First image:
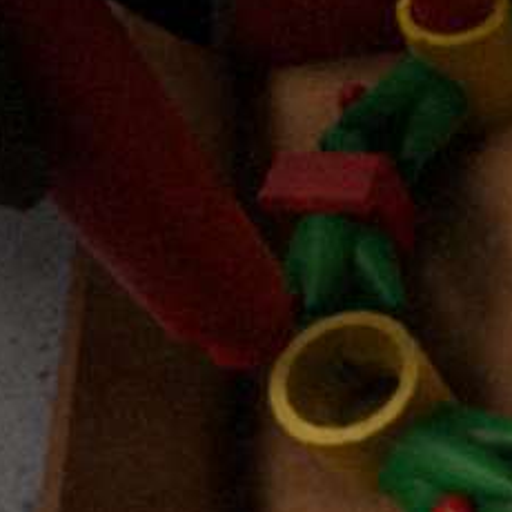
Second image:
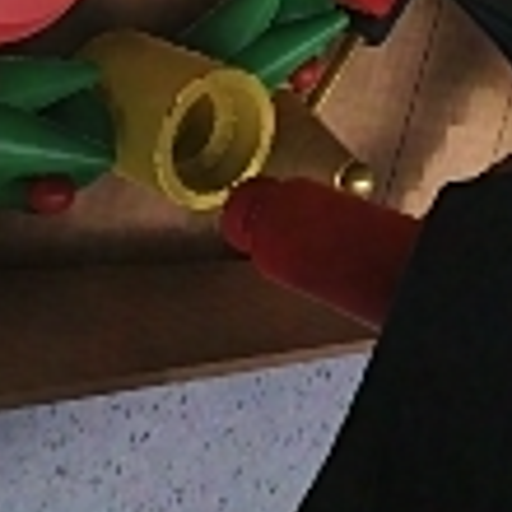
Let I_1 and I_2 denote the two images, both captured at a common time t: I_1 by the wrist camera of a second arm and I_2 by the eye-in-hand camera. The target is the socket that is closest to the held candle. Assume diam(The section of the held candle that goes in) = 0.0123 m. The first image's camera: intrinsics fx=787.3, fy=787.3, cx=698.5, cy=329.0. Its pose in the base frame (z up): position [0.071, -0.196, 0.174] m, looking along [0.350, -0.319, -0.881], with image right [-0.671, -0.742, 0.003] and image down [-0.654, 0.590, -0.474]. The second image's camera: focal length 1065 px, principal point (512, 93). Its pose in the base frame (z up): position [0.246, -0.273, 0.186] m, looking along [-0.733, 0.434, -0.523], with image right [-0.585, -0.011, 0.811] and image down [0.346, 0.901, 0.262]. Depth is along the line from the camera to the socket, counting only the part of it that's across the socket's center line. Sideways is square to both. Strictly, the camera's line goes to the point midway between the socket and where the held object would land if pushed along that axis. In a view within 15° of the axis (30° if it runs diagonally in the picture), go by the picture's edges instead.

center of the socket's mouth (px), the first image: (345, 374)
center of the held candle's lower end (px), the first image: (256, 338)
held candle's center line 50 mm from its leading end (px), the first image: (29, 49)
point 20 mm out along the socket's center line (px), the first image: (288, 314)
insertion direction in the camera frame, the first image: [0.00, 0.47, 0.88]
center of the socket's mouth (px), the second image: (219, 139)
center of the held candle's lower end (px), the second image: (249, 210)
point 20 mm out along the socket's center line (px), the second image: (306, 176)
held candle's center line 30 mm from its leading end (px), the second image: (385, 267)
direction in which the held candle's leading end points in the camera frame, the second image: [-0.77, -0.20, 0.60]
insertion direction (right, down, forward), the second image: [-0.81, -0.26, 0.52]
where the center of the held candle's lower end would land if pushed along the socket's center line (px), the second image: (196, 185)
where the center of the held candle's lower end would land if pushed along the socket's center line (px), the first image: (294, 374)

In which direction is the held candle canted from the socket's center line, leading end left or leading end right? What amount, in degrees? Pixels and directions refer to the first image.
left, 6°

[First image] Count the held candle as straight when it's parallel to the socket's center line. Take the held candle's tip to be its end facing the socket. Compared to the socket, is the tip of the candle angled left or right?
Left.

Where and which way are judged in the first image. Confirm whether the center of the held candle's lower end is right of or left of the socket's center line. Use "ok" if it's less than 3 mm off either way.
left

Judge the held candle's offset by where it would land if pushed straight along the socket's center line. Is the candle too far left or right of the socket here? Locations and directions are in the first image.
left

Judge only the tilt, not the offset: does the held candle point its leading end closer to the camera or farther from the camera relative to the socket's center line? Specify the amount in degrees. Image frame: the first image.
closer, 3°
